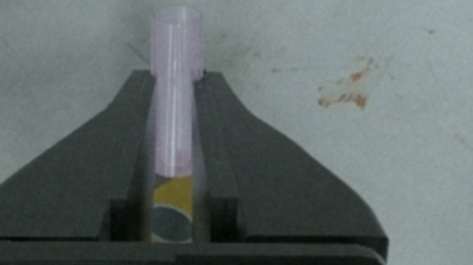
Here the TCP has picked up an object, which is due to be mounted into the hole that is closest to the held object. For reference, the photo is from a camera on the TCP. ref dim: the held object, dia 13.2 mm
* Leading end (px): [175, 162]
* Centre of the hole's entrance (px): [169, 223]
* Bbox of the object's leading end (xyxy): [149, 148, 202, 178]
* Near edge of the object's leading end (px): [170, 178]
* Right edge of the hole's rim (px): [193, 233]
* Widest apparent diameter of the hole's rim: 52 px
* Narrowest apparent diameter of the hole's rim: 32 px
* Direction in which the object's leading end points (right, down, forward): [-0.03, 0.90, 0.44]
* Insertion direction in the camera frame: [-0.33, 0.86, 0.40]
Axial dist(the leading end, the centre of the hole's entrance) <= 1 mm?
No
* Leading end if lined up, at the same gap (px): [193, 163]
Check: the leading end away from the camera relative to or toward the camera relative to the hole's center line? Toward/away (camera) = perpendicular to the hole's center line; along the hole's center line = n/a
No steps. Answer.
Toward
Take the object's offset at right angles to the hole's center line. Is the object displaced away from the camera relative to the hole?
No
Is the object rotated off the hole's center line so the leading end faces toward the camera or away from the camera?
Away
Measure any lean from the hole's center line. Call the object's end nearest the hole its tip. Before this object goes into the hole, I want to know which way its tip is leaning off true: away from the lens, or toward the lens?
Away from the lens
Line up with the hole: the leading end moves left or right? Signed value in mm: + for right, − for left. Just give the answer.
+4
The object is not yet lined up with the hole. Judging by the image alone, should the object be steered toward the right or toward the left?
Toward the right
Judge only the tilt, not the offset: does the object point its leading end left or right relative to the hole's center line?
Right
